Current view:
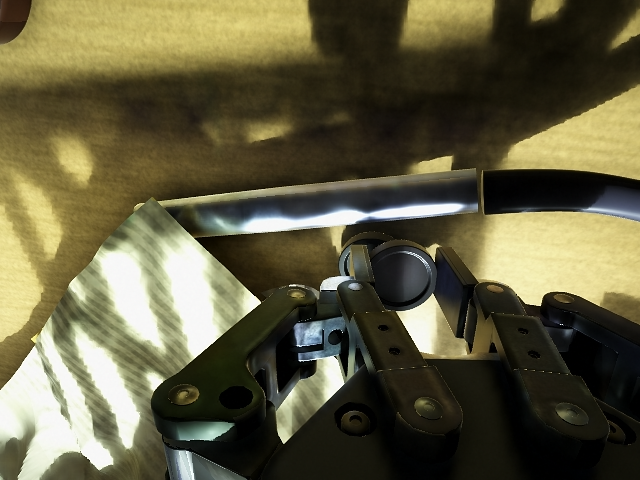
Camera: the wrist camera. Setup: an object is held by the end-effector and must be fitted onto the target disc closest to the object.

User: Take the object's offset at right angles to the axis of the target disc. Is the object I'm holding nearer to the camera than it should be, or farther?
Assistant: It's nearer than it should be.
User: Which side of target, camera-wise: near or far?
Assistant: Near.
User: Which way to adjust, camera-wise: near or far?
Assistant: Far.
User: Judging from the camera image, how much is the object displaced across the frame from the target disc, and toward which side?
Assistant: 11.5 mm toward the right
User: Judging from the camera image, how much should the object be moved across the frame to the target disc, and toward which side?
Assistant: 11.5 mm toward the left
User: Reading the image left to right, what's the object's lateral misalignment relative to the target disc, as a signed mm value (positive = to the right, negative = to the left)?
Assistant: +11.5 mm
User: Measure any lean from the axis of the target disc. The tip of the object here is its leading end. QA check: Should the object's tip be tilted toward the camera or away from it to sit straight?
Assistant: The tip should be tilted 8° toward the camera.
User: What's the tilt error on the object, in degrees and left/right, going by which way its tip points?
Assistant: 11° left
